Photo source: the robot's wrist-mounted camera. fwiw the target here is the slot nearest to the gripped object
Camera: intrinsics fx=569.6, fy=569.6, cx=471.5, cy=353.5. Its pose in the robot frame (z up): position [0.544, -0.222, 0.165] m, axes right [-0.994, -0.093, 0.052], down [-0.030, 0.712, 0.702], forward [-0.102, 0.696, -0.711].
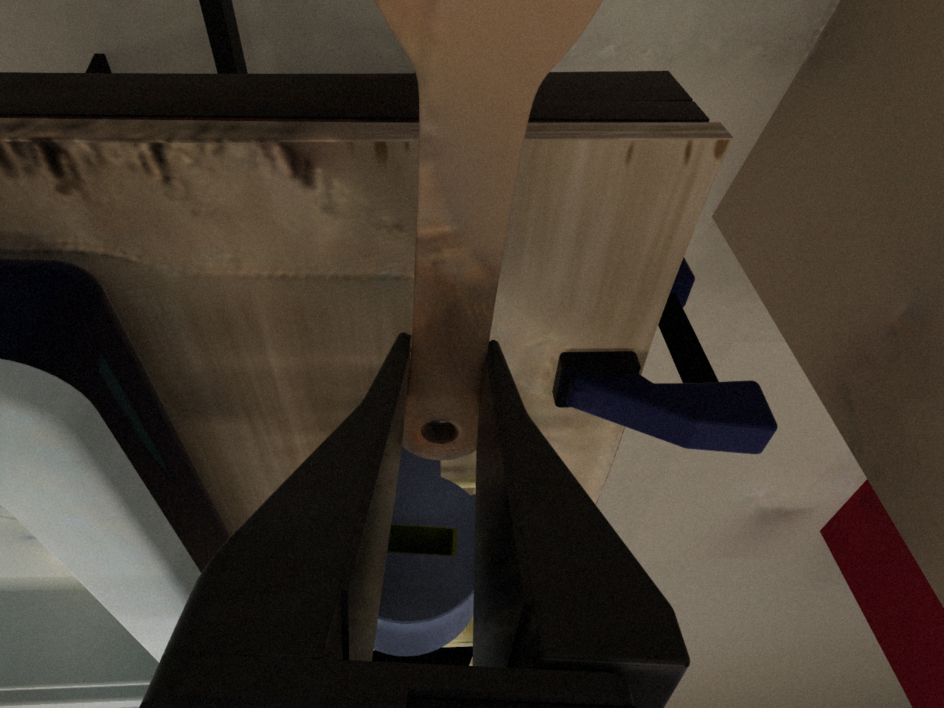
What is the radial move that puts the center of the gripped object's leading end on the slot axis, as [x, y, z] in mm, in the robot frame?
[6.8, 0.0, 5.5]
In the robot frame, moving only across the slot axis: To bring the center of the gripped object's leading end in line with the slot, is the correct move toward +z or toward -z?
+z
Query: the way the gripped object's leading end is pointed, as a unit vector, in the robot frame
[0.02, 1.00, 0.01]
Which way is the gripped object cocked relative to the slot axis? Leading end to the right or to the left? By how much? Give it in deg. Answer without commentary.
left, 1°
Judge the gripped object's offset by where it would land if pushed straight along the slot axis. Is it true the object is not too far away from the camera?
No
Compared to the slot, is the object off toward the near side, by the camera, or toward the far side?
Toward the far side, 6 mm.
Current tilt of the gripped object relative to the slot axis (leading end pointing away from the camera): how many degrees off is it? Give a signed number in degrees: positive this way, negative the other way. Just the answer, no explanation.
-1
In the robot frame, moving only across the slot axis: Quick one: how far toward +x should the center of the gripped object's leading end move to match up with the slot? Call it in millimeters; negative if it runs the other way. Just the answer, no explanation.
7
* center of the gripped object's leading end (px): [437, 450]
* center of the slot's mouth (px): [410, 539]
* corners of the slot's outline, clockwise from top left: [370, 523], [453, 528], [452, 554], [366, 550]
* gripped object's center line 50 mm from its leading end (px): [452, 318]
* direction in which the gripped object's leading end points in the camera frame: [-0.11, 0.72, 0.69]
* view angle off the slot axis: 28°
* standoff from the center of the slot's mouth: 42 mm
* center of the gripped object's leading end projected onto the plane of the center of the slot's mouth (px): [431, 523]
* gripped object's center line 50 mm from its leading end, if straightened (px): [449, 319]
